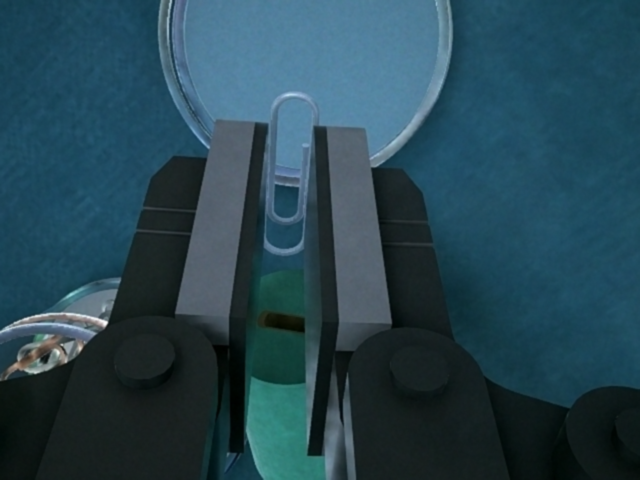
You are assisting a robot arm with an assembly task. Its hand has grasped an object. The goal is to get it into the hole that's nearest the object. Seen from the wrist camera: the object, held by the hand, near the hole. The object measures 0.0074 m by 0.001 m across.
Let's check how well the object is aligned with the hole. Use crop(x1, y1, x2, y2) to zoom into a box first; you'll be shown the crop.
crop(60, 30, 440, 410)
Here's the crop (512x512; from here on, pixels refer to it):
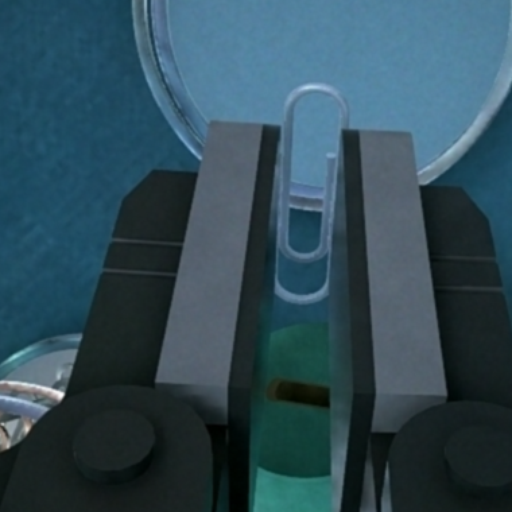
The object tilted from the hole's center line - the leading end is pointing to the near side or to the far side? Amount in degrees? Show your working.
If it were straight, the object would be seen about 42° from end-on
It's seen about 48° from end-on
Its rear end leans 48 - 42 = 6° to the far side, so its leading end points to the near side
Final answer: near side, 6 degrees
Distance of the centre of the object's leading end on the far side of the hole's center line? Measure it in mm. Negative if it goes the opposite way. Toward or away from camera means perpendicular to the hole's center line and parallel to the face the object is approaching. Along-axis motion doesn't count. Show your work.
Leading end at (300, 302), hole at (313, 395)
Gap along the axis ≈ 11.8 mm
Pushed straight in, it lands at (310, 367)
Its miss has a component of 27.8 px to the far side
Scale that way ≈ 6.7 px/mm
Offset = 27.8 / 6.7 = 4.1 mm
Final answer: 4.1
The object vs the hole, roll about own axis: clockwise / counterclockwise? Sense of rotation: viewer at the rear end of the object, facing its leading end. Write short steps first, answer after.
Across its leading end, its midline runs from (274, 301) to (326, 304)
Matched to the hole, that would run from (275, 297) to (325, 308)
So it's rolled about 13° counterclockwise
Final answer: counterclockwise
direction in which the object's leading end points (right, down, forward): [-0.07, 0.75, 0.65]
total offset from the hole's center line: 4.2 mm
